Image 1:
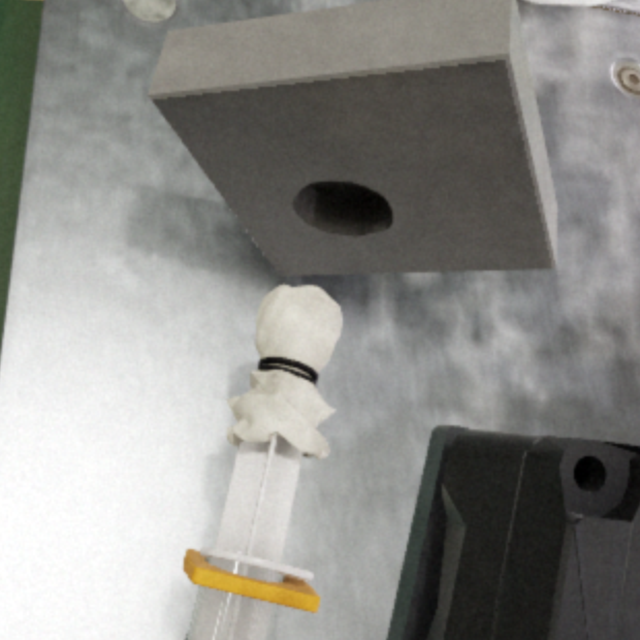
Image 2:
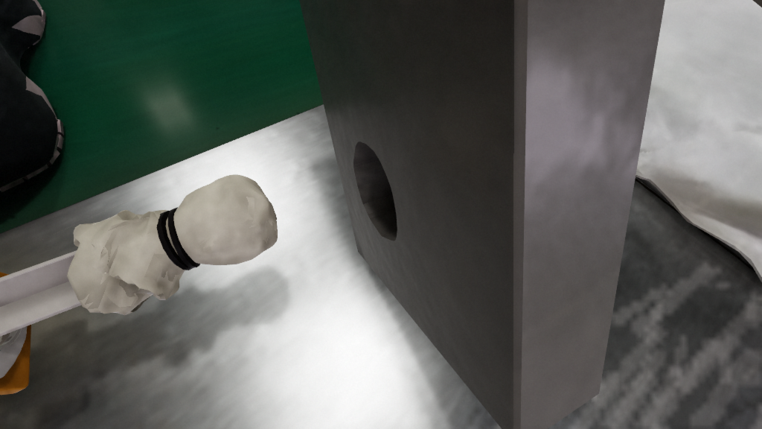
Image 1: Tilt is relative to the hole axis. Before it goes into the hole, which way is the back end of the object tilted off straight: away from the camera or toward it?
The back end is tilted 7° away from the camera.

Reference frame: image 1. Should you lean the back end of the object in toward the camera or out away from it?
toward

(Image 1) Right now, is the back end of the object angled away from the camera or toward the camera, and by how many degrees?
Away from the camera, 7 degrees

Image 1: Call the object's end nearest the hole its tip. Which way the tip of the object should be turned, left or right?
It should be turned to the left.

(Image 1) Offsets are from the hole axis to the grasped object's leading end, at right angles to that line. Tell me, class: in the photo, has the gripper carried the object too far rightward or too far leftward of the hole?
It has carried it too far leftward.
